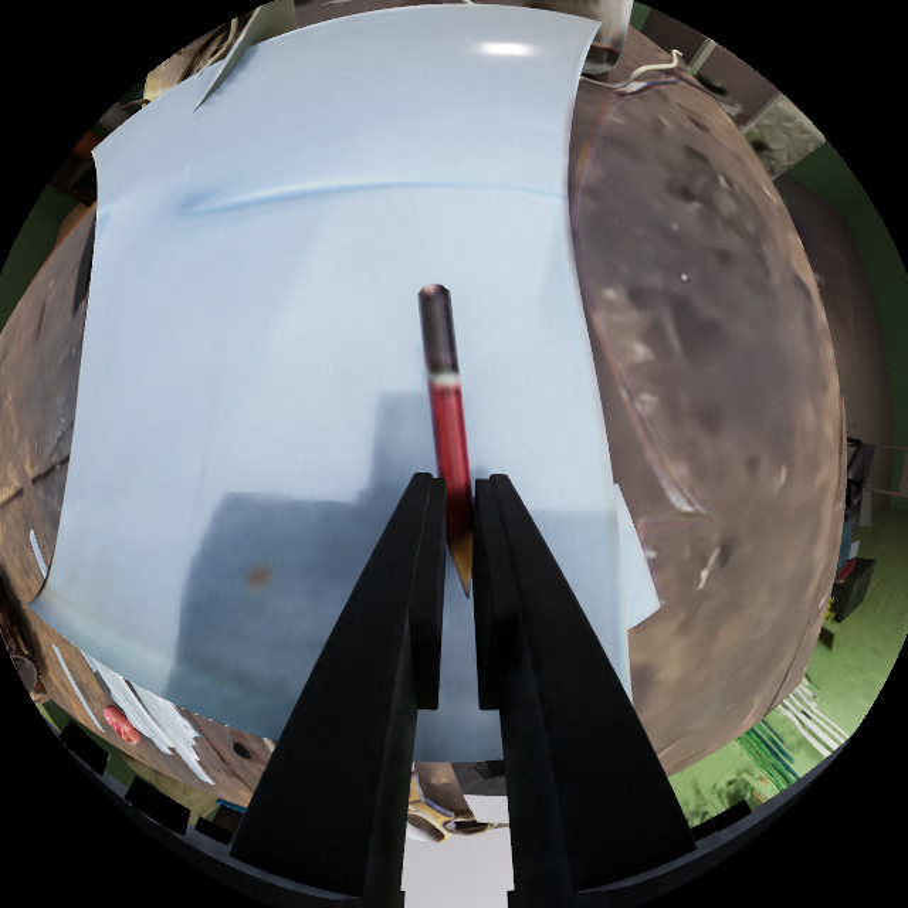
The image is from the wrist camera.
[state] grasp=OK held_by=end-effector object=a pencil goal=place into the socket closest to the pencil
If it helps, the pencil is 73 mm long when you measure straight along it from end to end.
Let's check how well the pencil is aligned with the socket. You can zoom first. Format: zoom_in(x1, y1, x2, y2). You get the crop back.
zoom_in(200, 438, 670, 908)
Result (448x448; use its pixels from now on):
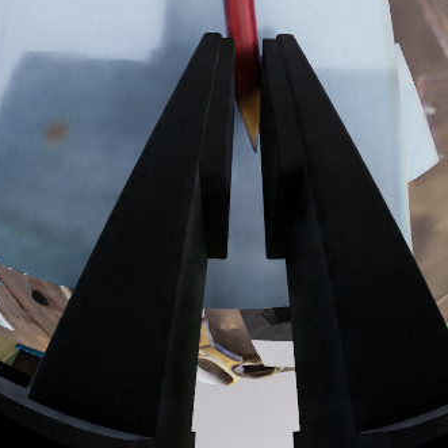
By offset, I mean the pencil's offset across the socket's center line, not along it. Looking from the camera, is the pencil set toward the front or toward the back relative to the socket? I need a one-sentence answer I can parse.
It is set toward the front.
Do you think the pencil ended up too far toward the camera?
Yes
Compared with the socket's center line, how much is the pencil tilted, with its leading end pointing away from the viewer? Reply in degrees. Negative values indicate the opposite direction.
2.4
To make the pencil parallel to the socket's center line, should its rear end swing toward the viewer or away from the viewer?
away
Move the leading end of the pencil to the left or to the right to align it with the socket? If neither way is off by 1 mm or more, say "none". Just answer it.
left
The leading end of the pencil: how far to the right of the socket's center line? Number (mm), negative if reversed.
5.6
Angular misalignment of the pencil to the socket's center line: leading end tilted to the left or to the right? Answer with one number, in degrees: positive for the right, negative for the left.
-5.9
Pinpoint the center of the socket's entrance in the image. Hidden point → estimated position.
(280, 311)
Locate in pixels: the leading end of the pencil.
(255, 152)
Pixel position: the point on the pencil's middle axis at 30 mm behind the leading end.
(242, 37)
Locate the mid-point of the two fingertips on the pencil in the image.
(247, 80)
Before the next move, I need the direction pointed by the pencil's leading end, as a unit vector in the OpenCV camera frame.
[0.11, 0.99, 0.10]
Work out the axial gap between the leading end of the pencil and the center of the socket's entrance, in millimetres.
78.2 mm
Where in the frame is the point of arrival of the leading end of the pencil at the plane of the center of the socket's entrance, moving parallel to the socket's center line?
(296, 314)
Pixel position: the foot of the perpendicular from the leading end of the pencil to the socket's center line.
(232, 152)
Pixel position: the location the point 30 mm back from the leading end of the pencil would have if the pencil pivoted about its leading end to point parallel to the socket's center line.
(228, 38)
